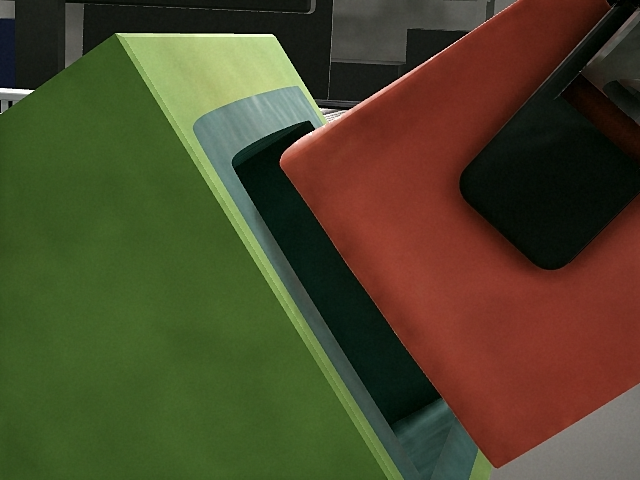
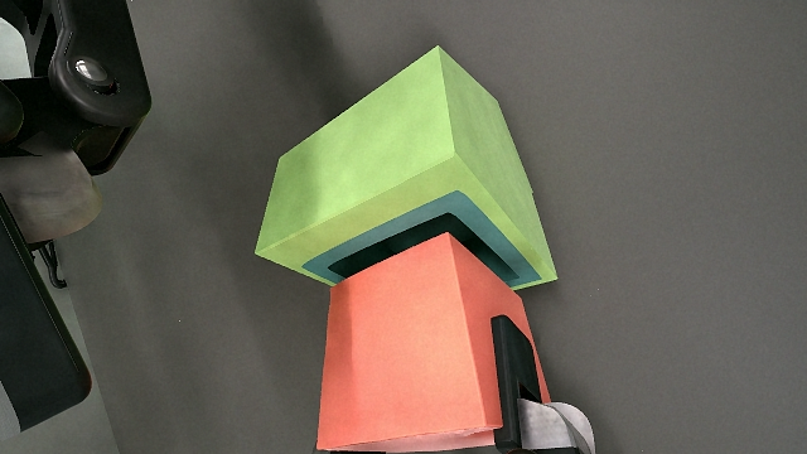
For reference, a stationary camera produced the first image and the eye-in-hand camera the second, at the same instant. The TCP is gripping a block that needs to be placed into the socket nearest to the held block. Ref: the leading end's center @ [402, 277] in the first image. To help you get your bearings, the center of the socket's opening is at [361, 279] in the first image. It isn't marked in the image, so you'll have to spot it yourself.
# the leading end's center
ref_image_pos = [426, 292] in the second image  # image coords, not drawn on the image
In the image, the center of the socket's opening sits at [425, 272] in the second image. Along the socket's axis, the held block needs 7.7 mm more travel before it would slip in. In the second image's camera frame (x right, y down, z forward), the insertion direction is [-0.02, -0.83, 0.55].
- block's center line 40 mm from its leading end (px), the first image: [583, 154]
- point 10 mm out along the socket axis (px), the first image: [405, 254]
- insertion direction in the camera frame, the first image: [-0.82, 0.49, 0.29]
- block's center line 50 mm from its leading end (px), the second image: [435, 424]
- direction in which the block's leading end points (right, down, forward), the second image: [-0.02, -0.79, 0.62]
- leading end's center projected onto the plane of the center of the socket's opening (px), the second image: [425, 275]
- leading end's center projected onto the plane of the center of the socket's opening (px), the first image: [368, 297]
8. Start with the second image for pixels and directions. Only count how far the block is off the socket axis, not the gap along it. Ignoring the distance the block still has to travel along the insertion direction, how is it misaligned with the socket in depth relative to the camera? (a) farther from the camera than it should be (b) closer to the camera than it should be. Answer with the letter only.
a
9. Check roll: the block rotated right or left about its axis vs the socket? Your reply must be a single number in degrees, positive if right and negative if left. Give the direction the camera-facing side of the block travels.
-1
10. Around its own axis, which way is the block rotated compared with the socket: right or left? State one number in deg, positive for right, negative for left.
-1
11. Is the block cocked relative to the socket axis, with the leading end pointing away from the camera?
yes
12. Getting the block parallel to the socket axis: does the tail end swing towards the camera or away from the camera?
away
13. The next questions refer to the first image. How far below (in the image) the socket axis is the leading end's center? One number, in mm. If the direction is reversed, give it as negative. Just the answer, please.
4
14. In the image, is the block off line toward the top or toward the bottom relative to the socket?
Toward the bottom
